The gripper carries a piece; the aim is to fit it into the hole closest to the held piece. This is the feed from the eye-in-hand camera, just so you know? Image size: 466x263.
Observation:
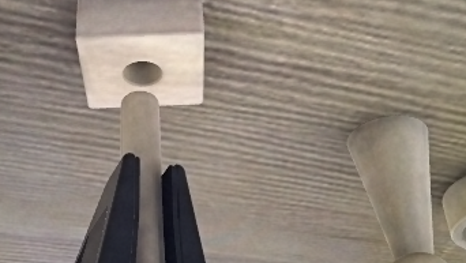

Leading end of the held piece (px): [139, 102]
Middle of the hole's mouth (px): [142, 75]
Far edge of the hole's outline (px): [142, 87]
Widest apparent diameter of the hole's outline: 39 px
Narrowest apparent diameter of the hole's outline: 24 px
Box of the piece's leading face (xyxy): [120, 89, 158, 115]
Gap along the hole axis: 1.3 cm
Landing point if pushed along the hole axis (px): [139, 57]

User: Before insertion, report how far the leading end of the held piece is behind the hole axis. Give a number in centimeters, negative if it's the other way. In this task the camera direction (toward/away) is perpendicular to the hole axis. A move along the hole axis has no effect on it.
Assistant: -0.7

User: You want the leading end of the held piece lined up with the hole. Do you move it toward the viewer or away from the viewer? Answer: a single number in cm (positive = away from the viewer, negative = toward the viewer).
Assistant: 0.7

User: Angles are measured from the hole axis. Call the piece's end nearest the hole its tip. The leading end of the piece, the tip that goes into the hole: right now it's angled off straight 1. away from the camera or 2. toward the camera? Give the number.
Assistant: 1
